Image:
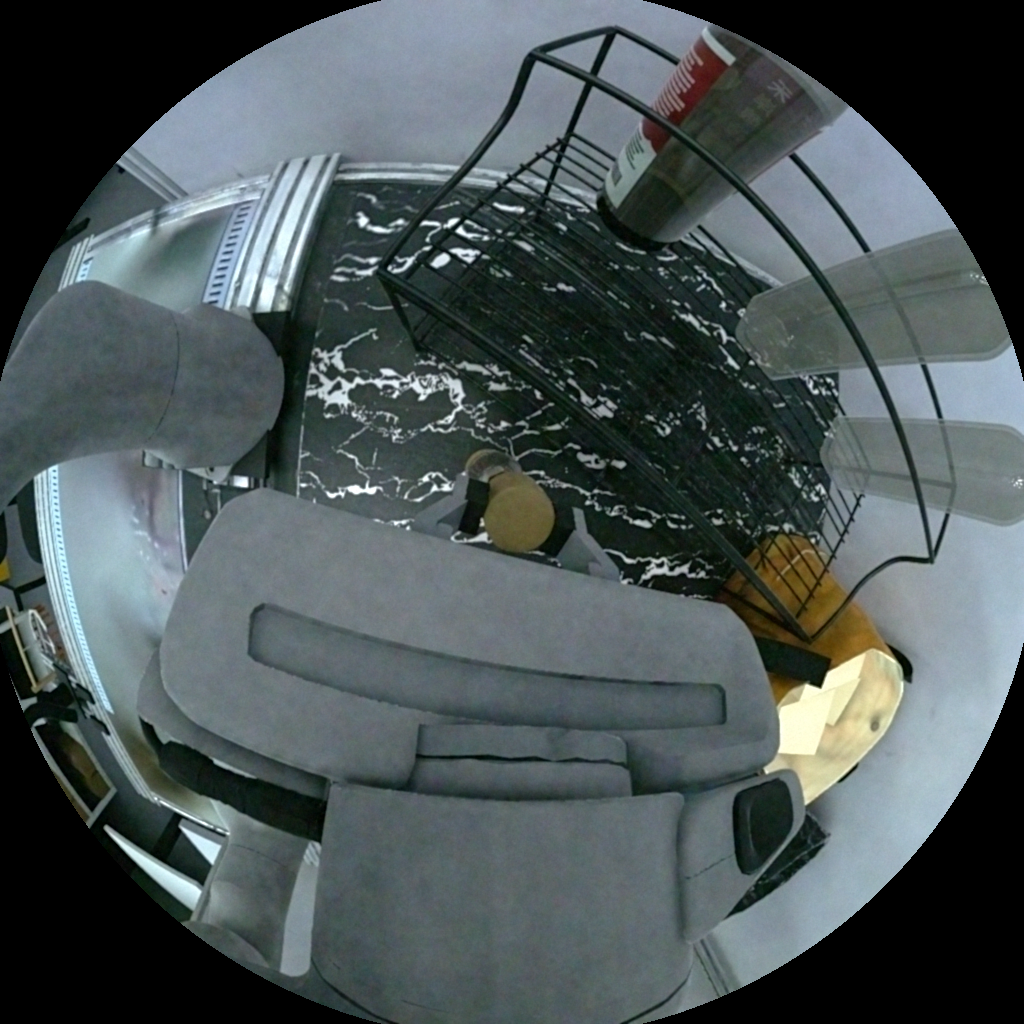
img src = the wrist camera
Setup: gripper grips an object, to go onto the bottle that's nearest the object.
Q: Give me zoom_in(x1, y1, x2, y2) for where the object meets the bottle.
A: zoom_in(460, 450, 570, 560)
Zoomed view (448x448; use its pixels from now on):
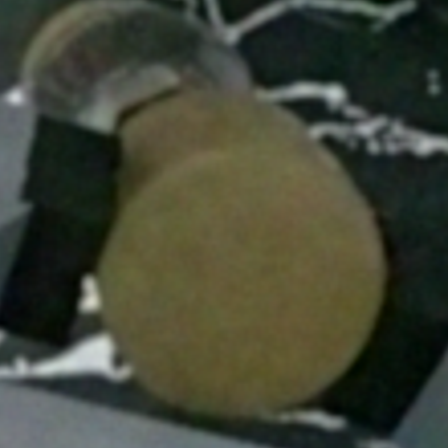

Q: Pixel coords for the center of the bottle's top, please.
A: (174, 165)

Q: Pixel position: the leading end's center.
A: (211, 213)

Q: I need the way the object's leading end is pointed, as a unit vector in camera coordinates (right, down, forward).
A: [-0.13, -0.30, 0.95]

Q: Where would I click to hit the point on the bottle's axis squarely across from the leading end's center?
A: (196, 194)

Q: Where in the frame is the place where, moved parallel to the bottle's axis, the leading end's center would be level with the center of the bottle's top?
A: (187, 182)

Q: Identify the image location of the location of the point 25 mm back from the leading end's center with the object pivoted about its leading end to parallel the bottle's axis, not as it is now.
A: (242, 252)

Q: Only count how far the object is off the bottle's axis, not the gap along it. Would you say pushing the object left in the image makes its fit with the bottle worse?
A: No

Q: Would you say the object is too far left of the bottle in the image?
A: No

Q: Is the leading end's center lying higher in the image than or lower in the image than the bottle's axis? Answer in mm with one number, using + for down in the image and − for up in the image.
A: 2.3

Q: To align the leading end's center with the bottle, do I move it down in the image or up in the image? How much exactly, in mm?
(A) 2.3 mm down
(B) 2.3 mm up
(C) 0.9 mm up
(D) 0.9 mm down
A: B

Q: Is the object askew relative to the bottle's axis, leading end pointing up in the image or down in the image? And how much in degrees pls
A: up, 7°

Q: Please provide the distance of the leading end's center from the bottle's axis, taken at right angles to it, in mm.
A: 2.8 mm
